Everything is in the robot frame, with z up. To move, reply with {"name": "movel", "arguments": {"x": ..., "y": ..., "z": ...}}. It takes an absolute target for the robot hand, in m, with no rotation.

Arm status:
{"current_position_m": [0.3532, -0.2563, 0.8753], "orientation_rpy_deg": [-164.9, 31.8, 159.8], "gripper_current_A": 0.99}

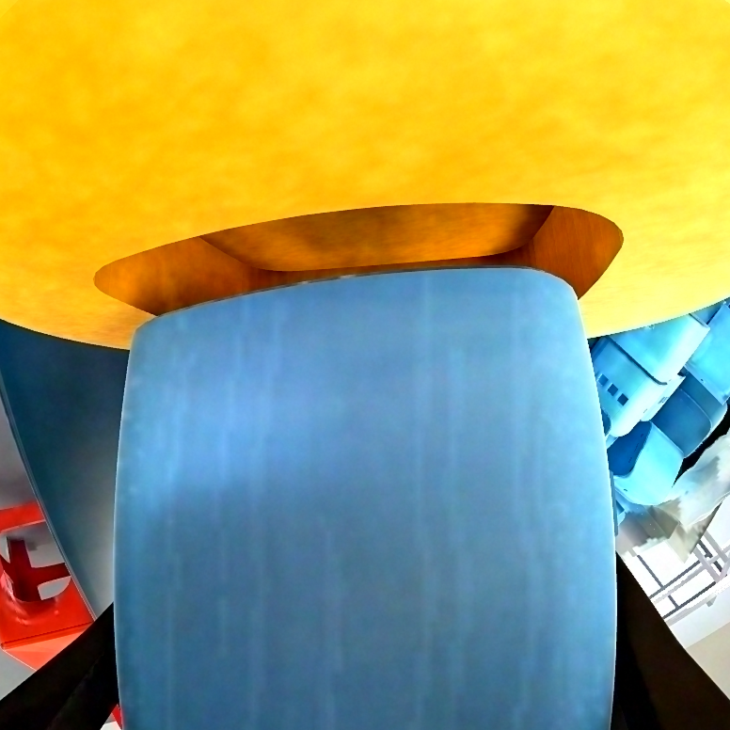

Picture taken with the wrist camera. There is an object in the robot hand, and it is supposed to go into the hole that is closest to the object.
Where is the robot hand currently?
[0.3532, -0.2563, 0.8753]
